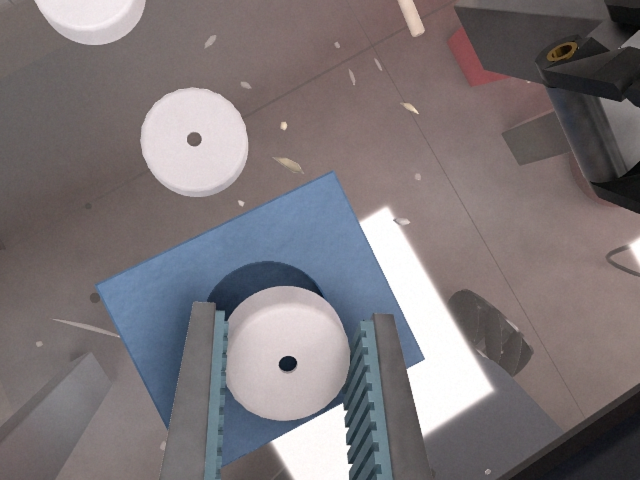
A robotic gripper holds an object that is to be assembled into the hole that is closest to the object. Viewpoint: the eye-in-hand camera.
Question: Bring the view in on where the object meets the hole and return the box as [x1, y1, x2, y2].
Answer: [160, 190, 450, 480]
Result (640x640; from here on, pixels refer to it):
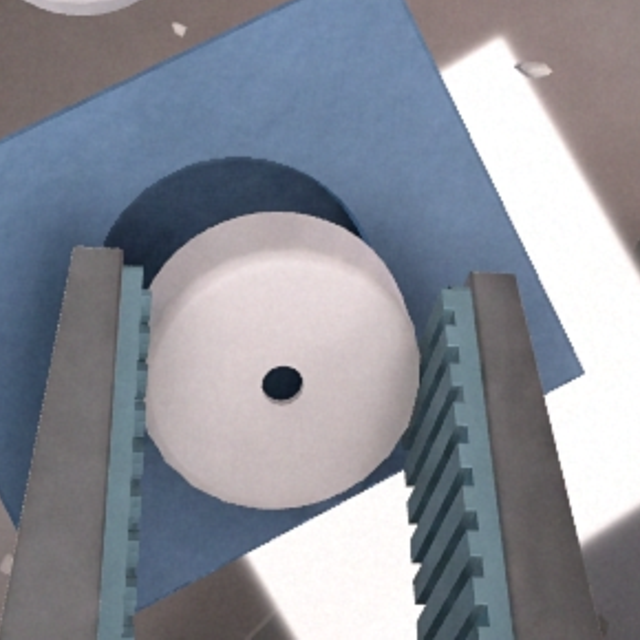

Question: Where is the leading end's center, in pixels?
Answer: (273, 342)

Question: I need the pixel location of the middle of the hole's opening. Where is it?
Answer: (237, 303)

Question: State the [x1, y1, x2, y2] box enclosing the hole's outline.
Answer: [88, 156, 382, 450]

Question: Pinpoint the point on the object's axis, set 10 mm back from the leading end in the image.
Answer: (281, 379)

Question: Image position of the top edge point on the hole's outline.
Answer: (237, 156)

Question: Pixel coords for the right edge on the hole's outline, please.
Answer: (382, 301)

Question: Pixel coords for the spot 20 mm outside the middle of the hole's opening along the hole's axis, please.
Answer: (246, 325)

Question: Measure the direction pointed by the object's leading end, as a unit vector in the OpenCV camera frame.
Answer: [-0.14, -0.23, 0.96]

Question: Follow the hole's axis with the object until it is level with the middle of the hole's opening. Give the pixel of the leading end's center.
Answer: (266, 328)

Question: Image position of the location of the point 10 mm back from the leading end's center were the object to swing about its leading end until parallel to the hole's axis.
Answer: (280, 356)

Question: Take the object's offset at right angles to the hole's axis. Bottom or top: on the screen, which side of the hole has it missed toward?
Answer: bottom

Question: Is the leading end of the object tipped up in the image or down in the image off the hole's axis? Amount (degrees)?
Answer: Up, 14°

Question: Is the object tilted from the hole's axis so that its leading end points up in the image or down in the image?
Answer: Up
